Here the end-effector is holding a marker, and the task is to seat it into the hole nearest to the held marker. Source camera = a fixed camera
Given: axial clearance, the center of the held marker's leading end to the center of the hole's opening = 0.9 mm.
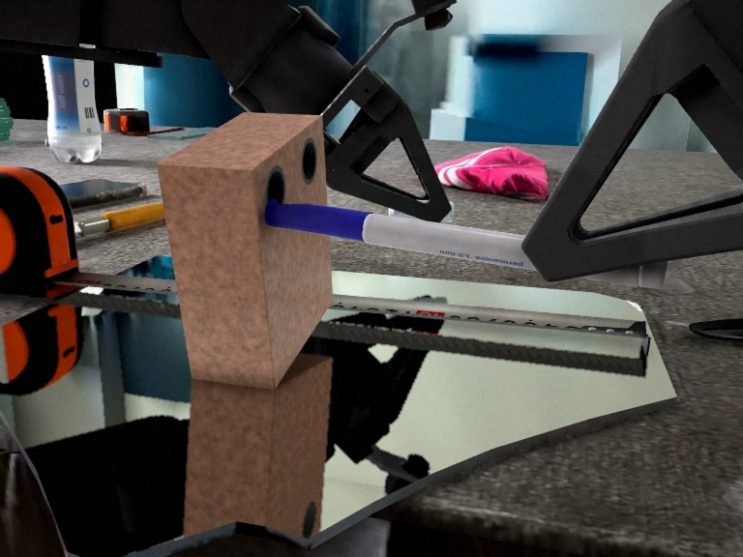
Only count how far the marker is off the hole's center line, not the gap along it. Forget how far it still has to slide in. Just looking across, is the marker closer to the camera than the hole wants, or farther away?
closer
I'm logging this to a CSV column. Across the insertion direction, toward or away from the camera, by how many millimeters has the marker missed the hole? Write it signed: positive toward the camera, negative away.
5
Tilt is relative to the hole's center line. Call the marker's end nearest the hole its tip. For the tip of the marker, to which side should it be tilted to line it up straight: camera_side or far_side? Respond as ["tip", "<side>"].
["tip", "camera_side"]
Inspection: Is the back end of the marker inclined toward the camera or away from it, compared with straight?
The back end is inclined 8.3° toward the camera.
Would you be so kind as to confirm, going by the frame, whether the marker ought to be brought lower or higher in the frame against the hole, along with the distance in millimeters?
Higher, 7 mm
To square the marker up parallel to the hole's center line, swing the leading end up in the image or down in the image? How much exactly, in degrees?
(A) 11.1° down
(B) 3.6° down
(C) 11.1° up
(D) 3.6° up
B
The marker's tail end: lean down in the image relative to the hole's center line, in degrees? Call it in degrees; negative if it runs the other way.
3.6
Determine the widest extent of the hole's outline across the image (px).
42
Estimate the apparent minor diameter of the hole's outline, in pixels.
16
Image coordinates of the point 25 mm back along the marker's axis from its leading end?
(334, 221)
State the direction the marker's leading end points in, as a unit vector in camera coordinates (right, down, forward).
[-0.91, -0.16, 0.37]
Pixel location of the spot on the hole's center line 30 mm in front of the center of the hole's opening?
(354, 197)
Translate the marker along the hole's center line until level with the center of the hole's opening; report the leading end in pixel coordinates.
(269, 211)
